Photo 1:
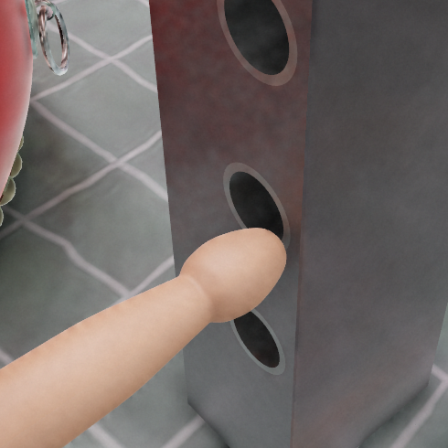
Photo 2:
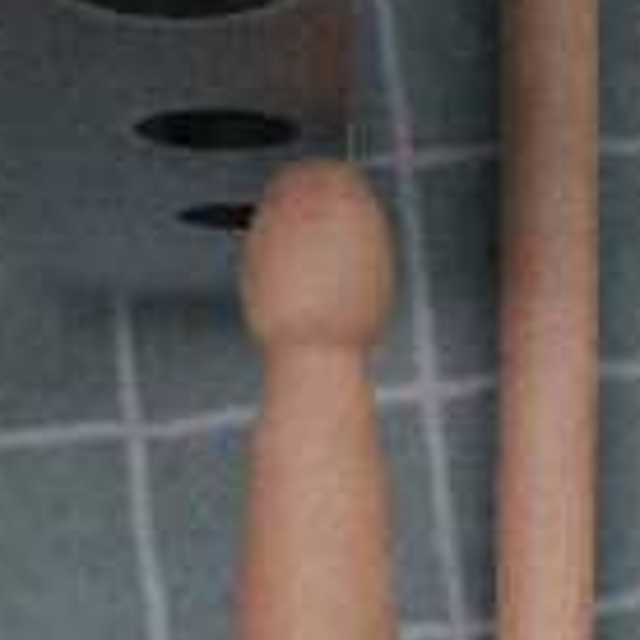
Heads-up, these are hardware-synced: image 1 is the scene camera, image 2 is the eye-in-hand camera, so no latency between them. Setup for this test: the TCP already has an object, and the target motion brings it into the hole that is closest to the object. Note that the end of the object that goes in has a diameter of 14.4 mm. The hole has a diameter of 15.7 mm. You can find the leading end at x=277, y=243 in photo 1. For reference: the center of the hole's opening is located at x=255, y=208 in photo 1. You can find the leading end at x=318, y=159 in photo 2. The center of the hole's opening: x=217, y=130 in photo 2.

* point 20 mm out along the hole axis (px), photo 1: x=167, y=261
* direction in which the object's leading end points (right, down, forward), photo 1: [0.67, -0.46, 0.58]
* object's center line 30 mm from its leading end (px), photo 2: x=316, y=473
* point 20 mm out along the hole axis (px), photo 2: x=210, y=336
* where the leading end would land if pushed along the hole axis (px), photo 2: x=318, y=130
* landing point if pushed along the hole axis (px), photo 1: x=289, y=235

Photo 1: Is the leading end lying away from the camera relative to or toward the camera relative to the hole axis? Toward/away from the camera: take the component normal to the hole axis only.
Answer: toward
